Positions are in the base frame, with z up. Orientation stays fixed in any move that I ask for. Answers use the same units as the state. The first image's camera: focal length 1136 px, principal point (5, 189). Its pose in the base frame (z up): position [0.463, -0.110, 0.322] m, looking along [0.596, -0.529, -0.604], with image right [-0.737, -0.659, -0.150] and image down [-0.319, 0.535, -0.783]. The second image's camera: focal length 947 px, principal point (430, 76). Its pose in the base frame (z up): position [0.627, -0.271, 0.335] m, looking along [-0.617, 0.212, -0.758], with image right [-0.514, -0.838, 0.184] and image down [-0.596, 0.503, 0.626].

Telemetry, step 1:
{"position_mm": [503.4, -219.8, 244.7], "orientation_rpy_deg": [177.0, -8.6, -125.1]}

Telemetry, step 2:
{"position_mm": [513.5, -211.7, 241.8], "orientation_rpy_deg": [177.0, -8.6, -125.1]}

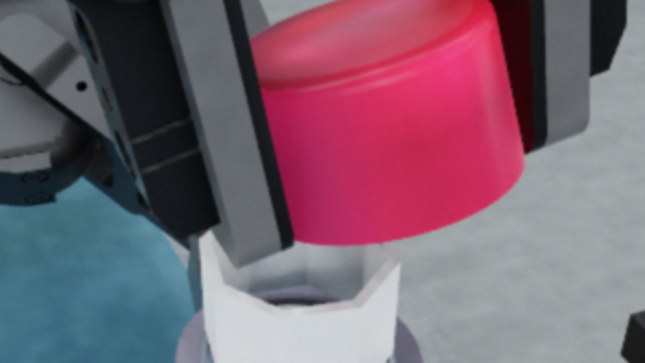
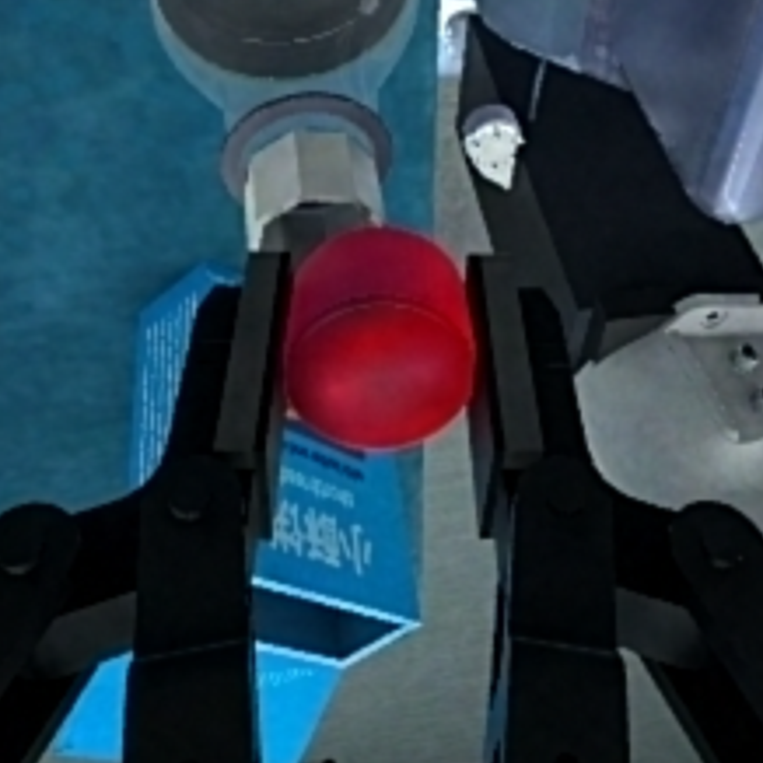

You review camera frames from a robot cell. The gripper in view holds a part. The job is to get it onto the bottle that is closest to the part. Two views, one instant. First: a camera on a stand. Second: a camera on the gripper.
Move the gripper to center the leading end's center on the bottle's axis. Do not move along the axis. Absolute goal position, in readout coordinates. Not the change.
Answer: [522.4, -206.8, 241.8]
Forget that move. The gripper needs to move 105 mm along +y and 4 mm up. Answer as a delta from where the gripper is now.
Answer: [0.0, 105.0, 4.0]
